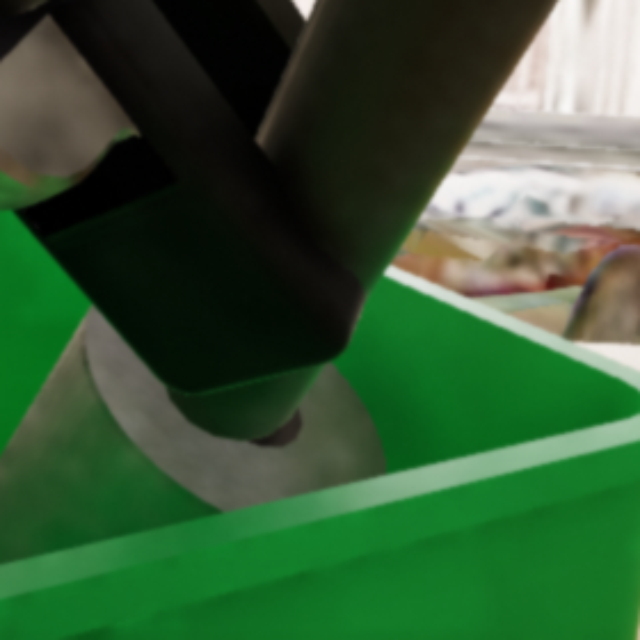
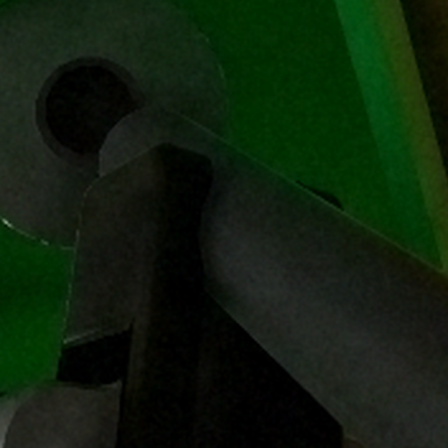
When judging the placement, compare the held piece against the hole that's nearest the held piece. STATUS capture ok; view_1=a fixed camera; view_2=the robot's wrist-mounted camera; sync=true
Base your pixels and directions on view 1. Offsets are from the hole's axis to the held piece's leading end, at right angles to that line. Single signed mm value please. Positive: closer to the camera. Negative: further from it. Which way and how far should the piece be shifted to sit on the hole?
-10.1
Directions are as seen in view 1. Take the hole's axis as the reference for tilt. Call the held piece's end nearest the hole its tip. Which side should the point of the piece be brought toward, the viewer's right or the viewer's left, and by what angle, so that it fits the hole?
The viewer's left, 4°
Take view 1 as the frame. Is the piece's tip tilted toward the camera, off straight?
No.
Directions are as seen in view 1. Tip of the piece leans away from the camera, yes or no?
Yes
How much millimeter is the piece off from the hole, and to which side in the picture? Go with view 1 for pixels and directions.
2.1 mm to the left
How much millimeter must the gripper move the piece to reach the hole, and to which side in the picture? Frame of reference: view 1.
2.1 mm to the right
